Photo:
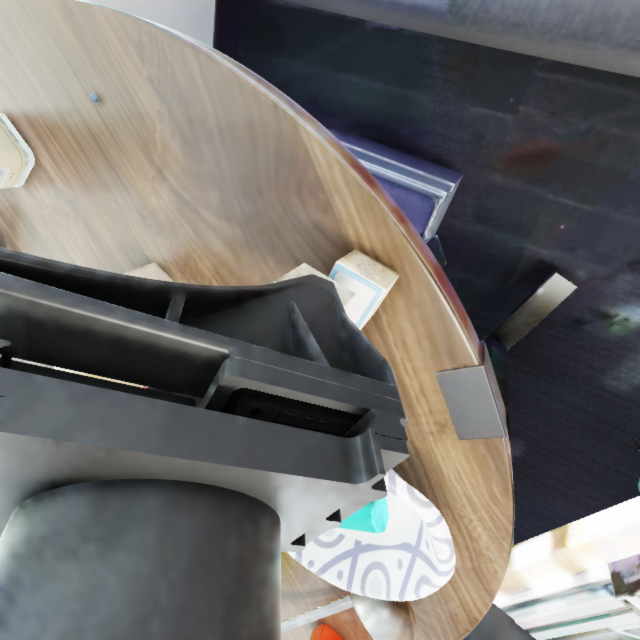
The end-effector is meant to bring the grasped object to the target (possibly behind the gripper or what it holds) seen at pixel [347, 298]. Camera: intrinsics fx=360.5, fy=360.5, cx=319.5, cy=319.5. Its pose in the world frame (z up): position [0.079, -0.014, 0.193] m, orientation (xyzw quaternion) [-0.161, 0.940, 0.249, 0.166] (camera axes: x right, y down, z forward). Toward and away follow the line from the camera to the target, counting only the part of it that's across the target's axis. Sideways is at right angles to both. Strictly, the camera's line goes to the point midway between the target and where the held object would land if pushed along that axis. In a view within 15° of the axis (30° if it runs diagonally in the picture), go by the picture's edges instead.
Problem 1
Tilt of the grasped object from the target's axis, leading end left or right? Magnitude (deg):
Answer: 1° left
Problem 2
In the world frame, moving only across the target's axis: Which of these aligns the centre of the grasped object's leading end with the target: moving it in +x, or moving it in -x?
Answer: -x
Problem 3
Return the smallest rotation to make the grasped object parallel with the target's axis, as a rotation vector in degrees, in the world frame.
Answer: [1, 1, 0]
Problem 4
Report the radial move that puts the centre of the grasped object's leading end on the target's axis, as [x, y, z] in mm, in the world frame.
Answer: [-11.5, -2.3, 0.0]
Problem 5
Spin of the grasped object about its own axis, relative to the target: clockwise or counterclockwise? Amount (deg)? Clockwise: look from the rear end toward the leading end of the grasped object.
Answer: 1° counterclockwise
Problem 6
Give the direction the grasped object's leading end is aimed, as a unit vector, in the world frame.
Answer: [0.01, -0.02, -1.00]
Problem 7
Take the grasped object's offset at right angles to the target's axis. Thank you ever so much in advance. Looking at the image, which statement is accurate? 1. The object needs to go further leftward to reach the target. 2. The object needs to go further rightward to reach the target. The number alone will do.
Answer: 2
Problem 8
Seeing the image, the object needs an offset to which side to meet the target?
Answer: The right
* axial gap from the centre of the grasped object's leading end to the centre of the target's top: 9.5 mm
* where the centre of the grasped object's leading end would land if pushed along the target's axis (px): (326, 294)
